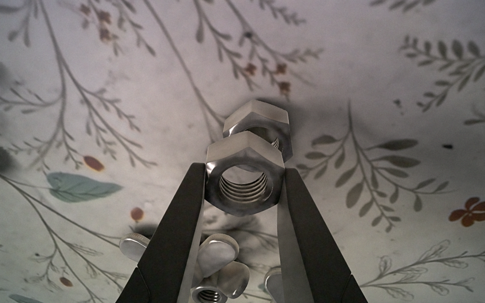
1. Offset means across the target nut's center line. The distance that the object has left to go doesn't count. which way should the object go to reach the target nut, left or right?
right

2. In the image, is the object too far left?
Yes

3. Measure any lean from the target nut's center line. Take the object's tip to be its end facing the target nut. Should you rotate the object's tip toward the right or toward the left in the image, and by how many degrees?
Toward the right, 4.7°

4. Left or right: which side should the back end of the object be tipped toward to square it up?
Left

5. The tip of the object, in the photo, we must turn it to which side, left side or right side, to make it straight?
right
